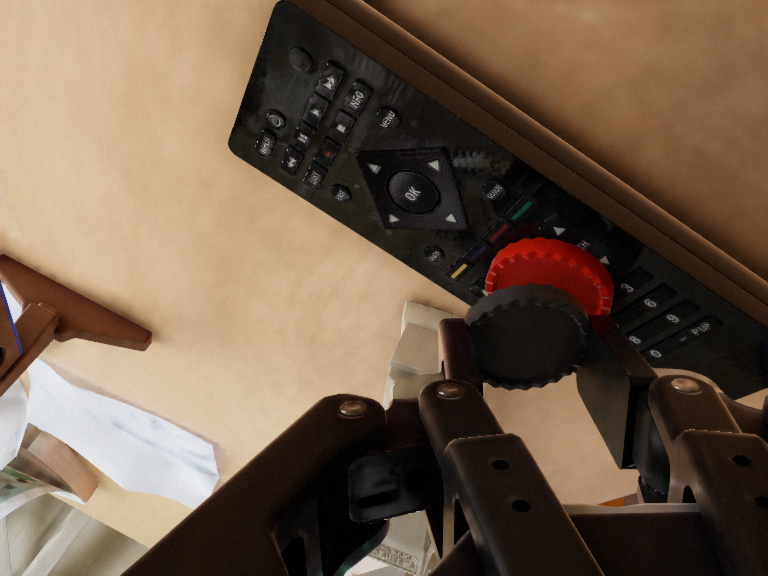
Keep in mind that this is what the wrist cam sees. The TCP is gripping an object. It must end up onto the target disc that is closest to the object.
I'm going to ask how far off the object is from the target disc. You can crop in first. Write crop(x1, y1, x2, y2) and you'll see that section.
crop(370, 160, 670, 460)
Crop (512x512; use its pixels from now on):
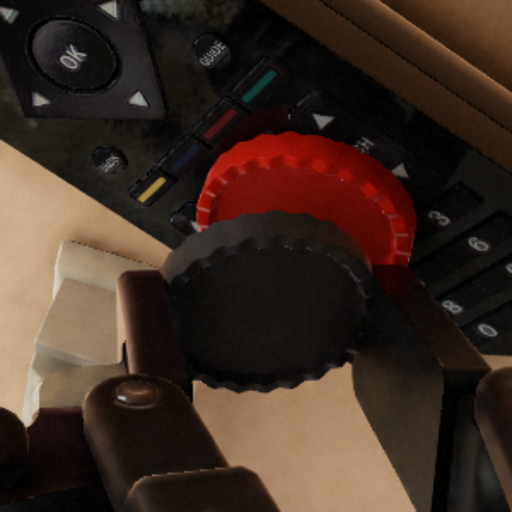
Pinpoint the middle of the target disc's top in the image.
(299, 236)
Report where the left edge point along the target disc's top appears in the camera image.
(195, 207)
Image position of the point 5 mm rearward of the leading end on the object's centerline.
(264, 314)
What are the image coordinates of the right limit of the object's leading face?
(367, 296)
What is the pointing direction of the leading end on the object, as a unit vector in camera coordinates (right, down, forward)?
[0.01, -0.65, 0.76]
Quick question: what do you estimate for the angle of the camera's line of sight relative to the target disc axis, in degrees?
48°
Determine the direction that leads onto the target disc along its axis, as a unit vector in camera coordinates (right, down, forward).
[0.36, -0.71, 0.61]
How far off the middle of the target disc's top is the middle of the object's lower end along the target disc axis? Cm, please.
1.1 cm
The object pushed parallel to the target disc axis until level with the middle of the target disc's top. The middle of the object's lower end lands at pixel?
(276, 236)
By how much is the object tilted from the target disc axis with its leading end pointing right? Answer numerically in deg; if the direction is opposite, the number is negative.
-20
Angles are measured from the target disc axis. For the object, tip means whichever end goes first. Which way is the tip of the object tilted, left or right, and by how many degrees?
Left, 20 degrees
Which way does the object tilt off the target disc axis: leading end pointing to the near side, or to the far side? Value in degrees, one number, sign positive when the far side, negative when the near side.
+9
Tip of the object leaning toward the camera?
No
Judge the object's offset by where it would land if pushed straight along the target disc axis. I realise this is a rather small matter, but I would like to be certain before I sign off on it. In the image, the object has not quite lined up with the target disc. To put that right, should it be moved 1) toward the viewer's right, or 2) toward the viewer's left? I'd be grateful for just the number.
1
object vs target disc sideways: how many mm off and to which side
3 mm, left
